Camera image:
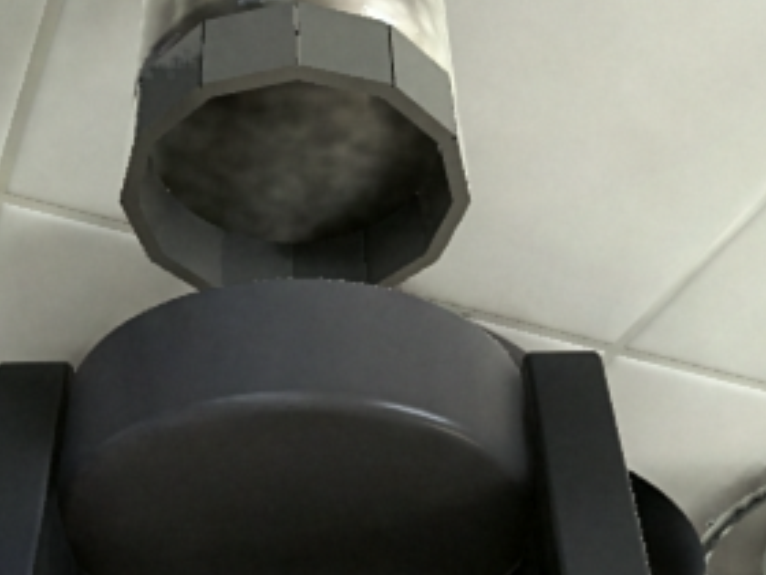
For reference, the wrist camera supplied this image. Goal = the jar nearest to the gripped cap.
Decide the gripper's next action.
It's lined up and straight, so push it straight on.
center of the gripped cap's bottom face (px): [297, 421]
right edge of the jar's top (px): [471, 201]
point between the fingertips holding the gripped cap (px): [296, 407]
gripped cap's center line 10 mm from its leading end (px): [297, 511]
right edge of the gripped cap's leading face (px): [527, 420]
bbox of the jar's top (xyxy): [121, 67, 469, 312]
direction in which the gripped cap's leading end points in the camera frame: [0.00, -0.79, 0.61]
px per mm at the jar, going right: 8.8
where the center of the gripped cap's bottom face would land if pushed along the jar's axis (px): [295, 204]
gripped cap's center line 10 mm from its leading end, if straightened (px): [298, 511]
